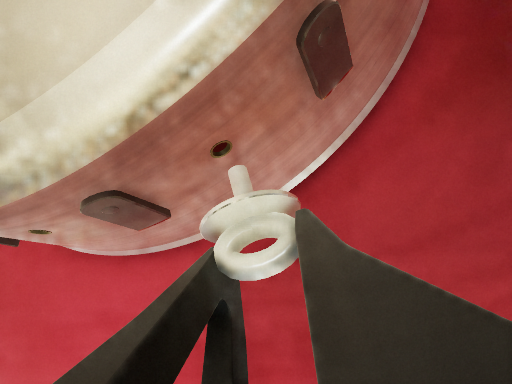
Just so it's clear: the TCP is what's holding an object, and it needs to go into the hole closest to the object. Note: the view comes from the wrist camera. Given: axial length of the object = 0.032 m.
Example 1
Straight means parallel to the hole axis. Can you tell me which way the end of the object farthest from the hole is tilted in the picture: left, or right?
Left
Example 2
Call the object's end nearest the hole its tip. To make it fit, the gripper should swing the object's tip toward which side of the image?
Left
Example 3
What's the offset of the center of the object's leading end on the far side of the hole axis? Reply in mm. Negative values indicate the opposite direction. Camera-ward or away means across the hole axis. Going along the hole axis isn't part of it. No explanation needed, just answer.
-8
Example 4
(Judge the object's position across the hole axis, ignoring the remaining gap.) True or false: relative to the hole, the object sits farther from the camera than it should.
False
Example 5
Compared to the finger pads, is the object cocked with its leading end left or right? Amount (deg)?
left, 4 deg
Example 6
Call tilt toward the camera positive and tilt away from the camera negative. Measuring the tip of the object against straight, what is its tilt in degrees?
-4°
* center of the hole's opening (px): (221, 149)
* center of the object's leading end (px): (237, 170)
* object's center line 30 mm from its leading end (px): (265, 270)
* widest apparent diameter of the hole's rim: 19 px
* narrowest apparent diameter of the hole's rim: 11 px
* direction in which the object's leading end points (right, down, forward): [-0.26, -0.84, 0.48]
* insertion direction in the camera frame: [-0.46, -0.78, 0.43]
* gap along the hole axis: 14 mm
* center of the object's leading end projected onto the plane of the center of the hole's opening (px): (216, 135)
